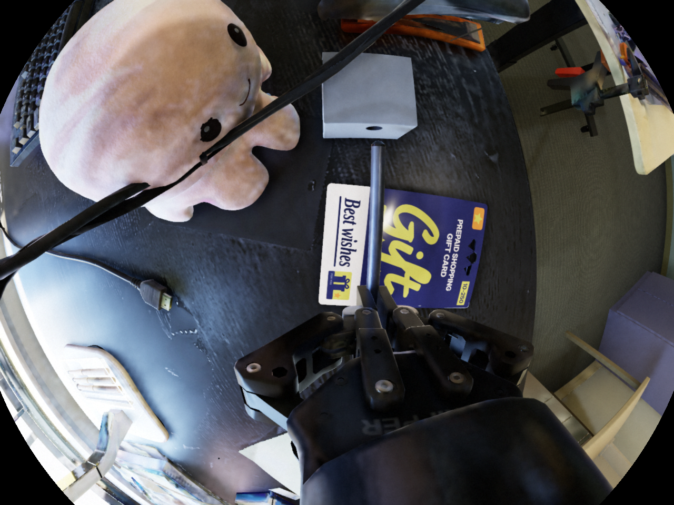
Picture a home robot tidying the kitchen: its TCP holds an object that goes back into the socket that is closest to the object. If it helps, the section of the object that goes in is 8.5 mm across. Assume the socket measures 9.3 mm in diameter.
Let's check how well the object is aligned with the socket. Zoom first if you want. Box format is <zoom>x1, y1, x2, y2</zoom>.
<zoom>320, 80, 420, 180</zoom>
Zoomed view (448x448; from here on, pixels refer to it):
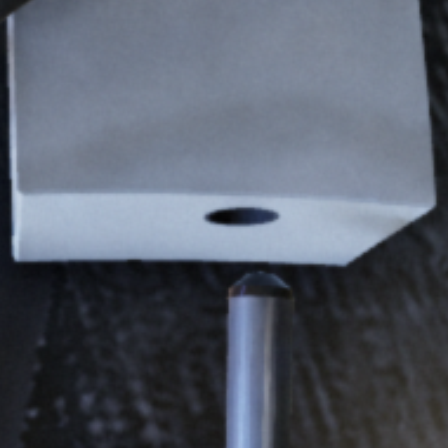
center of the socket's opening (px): (241, 217)
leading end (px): (261, 272)
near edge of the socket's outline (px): (240, 208)
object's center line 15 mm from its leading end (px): (259, 384)
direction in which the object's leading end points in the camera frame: [0.00, -0.95, -0.31]
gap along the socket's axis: 9.6 mm
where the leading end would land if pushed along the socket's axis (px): (258, 202)
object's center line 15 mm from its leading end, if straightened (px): (265, 384)

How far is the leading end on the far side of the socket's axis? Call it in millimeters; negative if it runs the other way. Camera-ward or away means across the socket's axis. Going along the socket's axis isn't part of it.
-7.9

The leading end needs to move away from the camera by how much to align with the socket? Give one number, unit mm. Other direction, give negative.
7.9

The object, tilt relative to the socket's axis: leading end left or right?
right

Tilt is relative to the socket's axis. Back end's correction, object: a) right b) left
a
